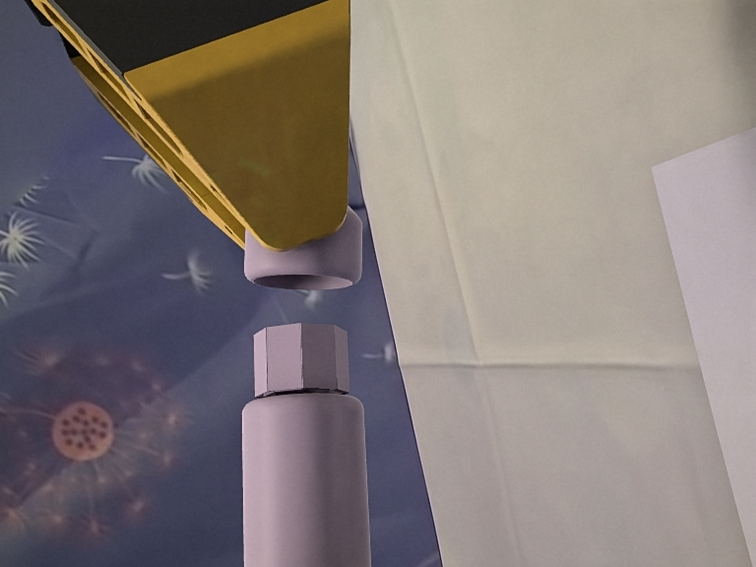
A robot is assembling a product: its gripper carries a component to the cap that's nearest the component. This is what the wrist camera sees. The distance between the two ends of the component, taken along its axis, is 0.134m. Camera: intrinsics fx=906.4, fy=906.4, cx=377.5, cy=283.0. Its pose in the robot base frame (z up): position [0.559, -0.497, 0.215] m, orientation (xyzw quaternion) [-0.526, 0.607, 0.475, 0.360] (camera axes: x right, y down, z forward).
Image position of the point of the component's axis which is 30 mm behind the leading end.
(305, 502)
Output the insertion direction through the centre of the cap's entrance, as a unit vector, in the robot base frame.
[0.96, 0.15, -0.25]
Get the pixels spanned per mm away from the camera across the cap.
0.8
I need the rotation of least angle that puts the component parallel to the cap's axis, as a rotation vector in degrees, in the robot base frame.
[-2, 1, -7]
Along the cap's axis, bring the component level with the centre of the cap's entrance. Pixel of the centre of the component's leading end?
(301, 281)
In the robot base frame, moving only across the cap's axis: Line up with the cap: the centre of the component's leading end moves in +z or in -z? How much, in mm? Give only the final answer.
-z, 0.3 mm
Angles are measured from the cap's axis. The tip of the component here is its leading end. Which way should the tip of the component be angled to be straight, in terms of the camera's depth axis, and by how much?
Toward the camera, 7°
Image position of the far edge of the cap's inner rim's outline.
(303, 289)
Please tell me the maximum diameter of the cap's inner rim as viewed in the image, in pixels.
100 px
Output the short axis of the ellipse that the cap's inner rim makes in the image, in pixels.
15 px
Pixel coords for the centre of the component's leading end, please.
(300, 333)
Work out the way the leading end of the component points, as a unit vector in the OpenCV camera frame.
[-0.05, -0.96, 0.26]
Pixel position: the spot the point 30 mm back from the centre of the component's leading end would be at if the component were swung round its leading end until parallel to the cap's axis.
(296, 502)
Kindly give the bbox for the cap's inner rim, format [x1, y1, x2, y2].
[252, 274, 352, 289]
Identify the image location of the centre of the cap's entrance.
(303, 282)
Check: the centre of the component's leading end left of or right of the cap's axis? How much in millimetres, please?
left, 0.3 mm
